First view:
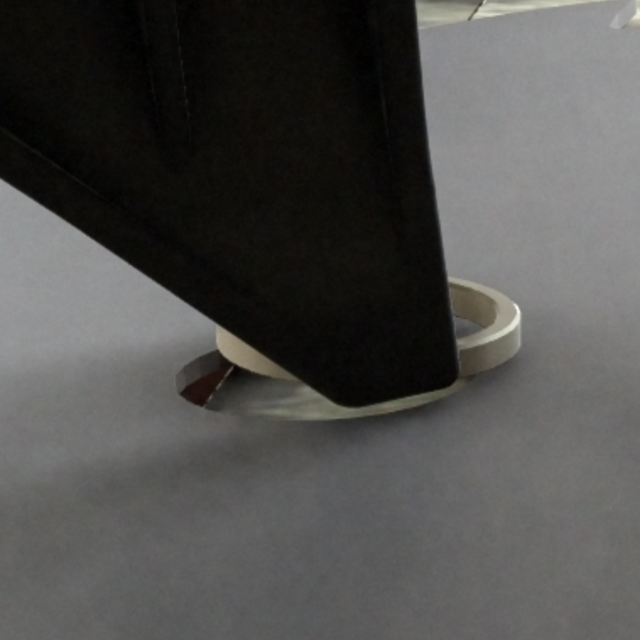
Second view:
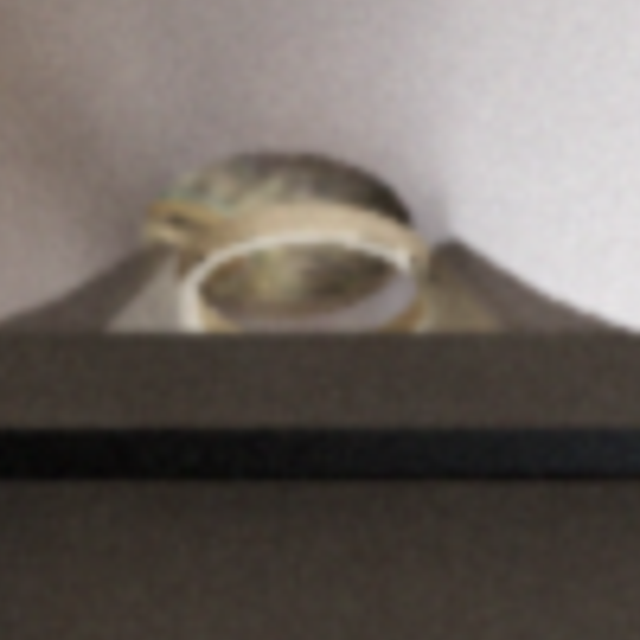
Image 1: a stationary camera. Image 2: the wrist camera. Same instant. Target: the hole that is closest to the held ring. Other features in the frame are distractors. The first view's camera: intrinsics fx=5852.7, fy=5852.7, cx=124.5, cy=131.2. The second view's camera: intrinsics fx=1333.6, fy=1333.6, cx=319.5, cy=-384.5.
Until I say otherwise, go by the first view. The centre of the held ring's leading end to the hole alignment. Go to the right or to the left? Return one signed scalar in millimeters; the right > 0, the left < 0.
-4
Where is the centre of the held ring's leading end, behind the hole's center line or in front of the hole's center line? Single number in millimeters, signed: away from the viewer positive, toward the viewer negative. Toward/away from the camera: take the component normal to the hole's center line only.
4
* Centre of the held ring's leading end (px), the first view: (368, 343)
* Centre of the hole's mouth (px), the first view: (327, 373)
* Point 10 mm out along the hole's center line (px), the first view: (320, 277)
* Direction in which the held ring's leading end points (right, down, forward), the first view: [0.01, 0.97, 0.25]
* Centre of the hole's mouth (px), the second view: (278, 239)
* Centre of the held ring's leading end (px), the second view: (307, 279)
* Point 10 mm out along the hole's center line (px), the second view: (277, 326)
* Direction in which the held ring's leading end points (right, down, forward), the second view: [0.00, -0.56, 0.83]
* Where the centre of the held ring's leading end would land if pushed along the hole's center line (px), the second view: (307, 266)
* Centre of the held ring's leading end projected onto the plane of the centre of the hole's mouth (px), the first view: (369, 358)
